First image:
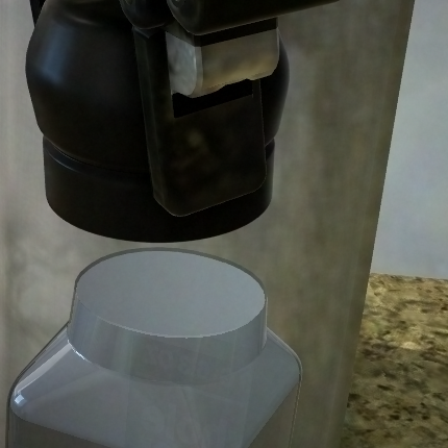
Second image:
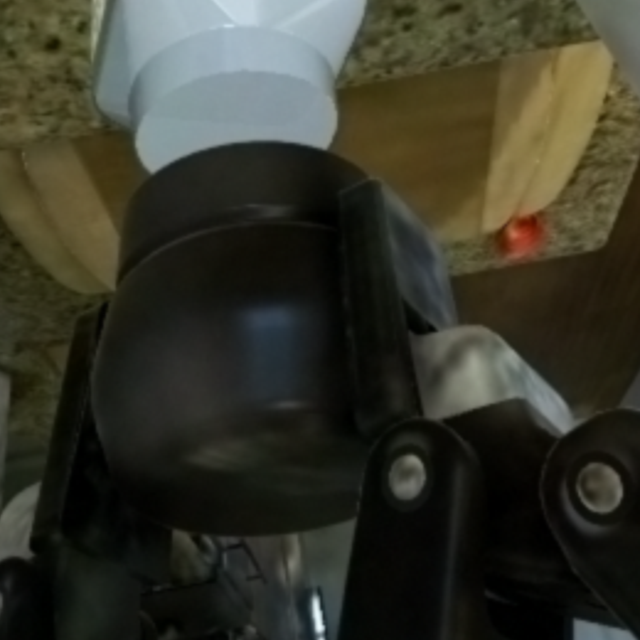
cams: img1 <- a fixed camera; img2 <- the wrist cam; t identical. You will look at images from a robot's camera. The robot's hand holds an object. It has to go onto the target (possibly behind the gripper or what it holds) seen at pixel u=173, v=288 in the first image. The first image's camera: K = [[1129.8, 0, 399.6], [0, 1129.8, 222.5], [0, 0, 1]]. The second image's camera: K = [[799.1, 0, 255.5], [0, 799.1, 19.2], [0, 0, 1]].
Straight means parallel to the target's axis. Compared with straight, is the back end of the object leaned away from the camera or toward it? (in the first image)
Toward the camera

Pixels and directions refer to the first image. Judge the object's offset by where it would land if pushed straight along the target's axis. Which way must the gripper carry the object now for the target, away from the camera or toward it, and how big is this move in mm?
Toward the camera, 1 mm.

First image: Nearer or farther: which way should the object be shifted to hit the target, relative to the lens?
Nearer

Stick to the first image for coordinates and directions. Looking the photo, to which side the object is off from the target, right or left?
Left

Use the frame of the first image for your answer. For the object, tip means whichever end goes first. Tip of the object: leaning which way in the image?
Right

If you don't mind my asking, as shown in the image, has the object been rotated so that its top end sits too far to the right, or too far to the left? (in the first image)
Its top end sits 4° too far to the left.
